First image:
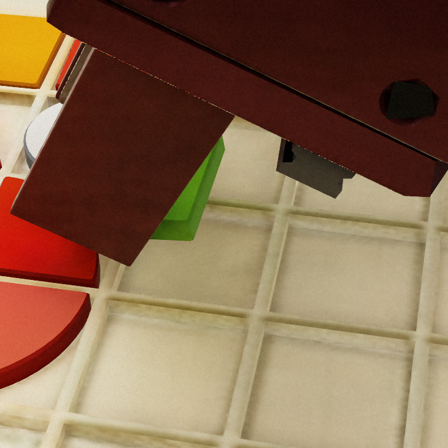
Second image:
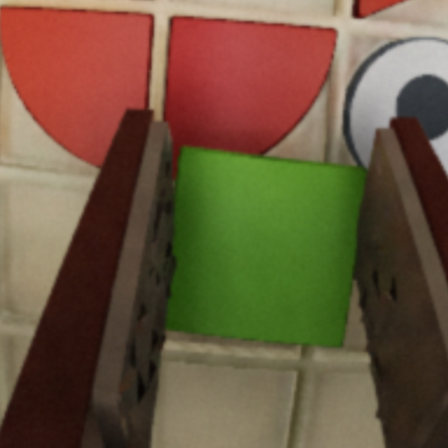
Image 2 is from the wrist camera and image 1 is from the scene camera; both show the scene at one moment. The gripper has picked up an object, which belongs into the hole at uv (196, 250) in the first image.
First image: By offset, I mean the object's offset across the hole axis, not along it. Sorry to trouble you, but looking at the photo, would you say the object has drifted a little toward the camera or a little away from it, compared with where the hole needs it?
away
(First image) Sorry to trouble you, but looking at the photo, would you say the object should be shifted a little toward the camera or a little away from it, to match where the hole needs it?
toward
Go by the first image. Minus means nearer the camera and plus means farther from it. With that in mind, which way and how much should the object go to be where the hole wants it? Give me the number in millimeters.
-6.4 mm
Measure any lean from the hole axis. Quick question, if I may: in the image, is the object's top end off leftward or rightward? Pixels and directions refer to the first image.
It is off 8° leftward.
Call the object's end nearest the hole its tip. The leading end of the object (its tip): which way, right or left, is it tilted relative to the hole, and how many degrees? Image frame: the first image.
Right, 8°
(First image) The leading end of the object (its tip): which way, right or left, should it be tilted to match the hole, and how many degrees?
Left, 8°
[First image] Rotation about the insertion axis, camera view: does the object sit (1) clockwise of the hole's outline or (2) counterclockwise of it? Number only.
1
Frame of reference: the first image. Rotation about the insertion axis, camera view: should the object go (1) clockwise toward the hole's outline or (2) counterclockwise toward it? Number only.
2
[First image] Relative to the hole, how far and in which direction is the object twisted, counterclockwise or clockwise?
It's twisted 2° clockwise.
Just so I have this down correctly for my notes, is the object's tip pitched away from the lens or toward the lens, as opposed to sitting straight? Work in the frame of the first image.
Toward
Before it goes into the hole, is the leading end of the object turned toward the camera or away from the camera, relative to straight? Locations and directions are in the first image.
toward
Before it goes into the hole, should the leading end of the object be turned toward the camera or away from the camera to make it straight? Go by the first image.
away
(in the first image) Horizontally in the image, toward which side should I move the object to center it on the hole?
The right.
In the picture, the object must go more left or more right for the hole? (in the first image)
More right
